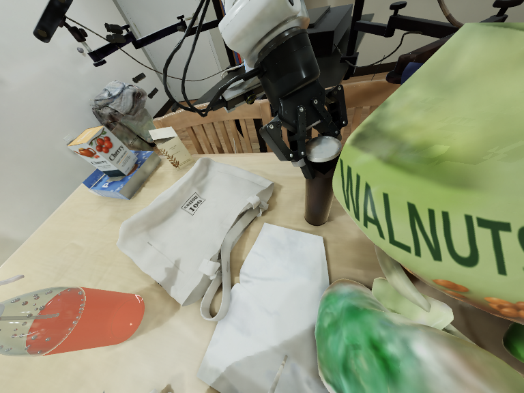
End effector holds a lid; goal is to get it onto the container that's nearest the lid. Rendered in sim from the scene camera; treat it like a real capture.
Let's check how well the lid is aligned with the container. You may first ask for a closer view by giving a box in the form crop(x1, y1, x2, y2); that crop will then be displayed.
crop(270, 110, 370, 210)
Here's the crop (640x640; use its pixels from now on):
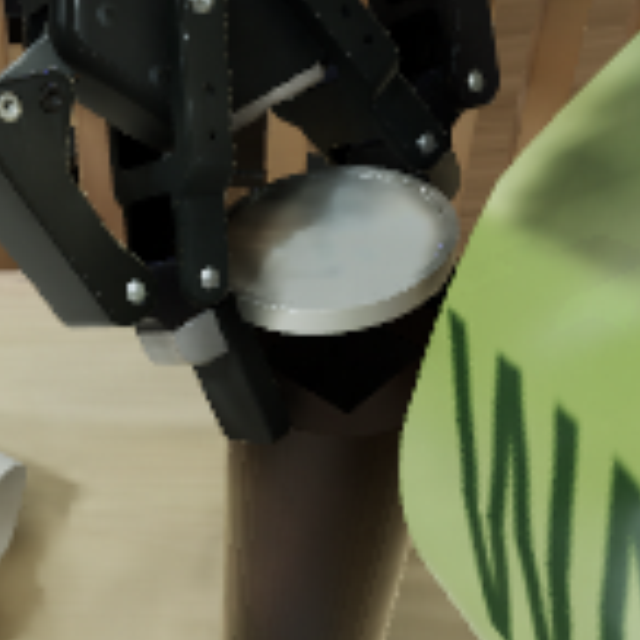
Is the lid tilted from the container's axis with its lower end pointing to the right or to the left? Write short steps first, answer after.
Lower end at (326, 258)
10 mm back along its center line: (326, 222)
If it were straight, that would be at (330, 224)
The difference has a component of 4.3 px to the left
At about 4.55 px/mm, that's 4.3 / 4.55 = 0.9 mm
Its top leans asin(0.9 / 10) = 5° that way, so its lower end points to the right
=> right
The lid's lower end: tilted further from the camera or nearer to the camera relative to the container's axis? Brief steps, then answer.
If it were straight, the lid would be seen about 50° from end-on
It's seen about 54° from end-on
Its top leans 54 - 50 = 4° further from the camera, so its lower end points nearer to the camera
=> nearer
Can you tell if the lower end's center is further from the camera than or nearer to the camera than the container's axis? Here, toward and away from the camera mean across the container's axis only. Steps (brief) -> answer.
Lower end at (326, 258), container at (340, 354)
Gap along the axis ≈ 23.4 mm
Pushed straight on, it lands at (318, 330)
Its miss has a component of 23.2 px further from the camera
Scale that way ≈ 2.81 px/mm
Offset = 23.2 / 2.81 = 8.3 mm
=> further
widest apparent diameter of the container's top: 230 px
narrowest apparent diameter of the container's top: 155 px
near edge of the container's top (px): (330, 436)
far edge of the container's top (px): (349, 280)
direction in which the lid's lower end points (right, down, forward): [0.26, 0.63, 0.73]
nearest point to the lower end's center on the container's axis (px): (351, 283)
